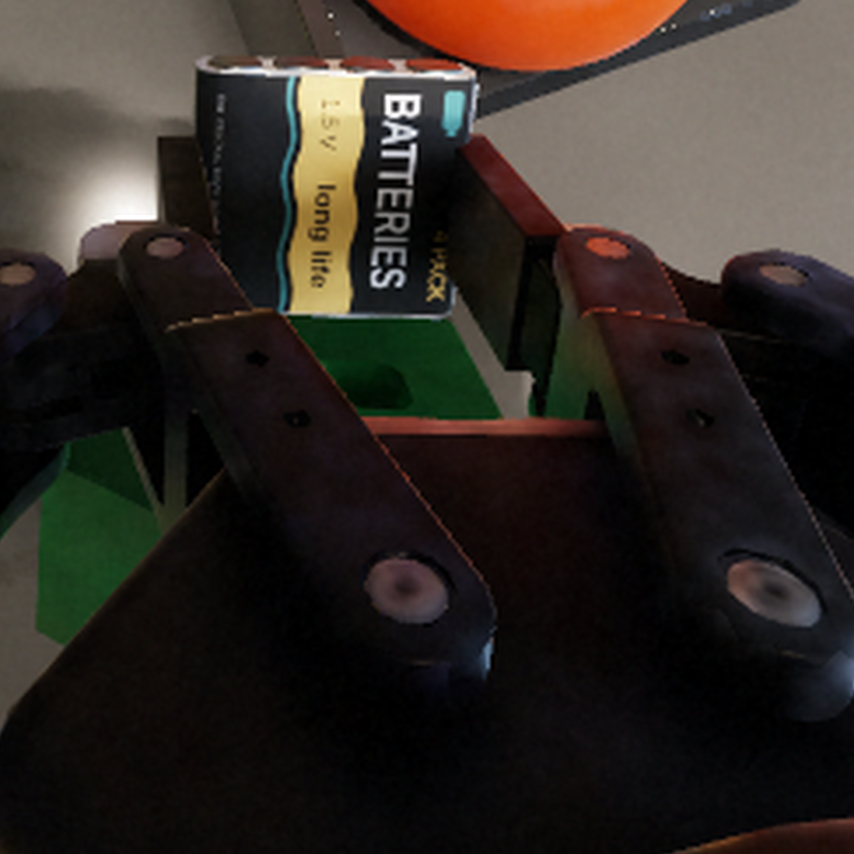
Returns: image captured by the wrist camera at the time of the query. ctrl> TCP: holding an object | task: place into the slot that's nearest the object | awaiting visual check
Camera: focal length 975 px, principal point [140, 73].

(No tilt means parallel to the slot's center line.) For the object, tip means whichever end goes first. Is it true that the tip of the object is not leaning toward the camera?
No
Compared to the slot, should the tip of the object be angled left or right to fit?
Left.
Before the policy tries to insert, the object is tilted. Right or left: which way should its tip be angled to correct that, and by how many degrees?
Left, 4 degrees
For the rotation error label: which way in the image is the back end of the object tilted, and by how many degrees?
Left, 4°
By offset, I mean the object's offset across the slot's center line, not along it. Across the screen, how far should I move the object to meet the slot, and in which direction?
6 mm to the left
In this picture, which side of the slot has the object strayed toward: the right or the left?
It has strayed toward the right.
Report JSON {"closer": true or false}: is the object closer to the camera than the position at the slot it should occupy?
{"closer": false}
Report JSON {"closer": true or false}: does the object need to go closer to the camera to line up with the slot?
{"closer": true}
